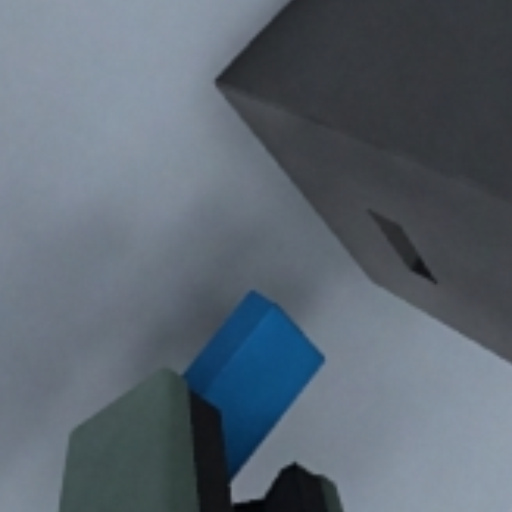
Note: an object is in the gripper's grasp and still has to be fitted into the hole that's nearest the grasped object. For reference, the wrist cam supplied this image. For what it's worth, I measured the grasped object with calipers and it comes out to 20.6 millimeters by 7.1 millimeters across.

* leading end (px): (291, 324)
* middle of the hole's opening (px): (404, 248)
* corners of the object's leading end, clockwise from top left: (250, 286), (278, 303), (328, 359), (302, 343)
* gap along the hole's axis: 25.3 mm
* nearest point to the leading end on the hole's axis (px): (321, 352)
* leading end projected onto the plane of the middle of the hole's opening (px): (379, 215)

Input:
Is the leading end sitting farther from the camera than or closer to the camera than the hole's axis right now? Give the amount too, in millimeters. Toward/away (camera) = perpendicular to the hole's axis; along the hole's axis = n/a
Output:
Unclear from this view: somewhere between 15.0 mm closer and 4.0 mm closer. A closer look or another angle would help.

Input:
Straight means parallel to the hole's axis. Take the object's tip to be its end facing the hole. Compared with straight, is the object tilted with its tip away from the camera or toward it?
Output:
It's tilted with its tip away from the camera.

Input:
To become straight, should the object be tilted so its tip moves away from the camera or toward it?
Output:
It should be tilted so its tip moves toward the camera.
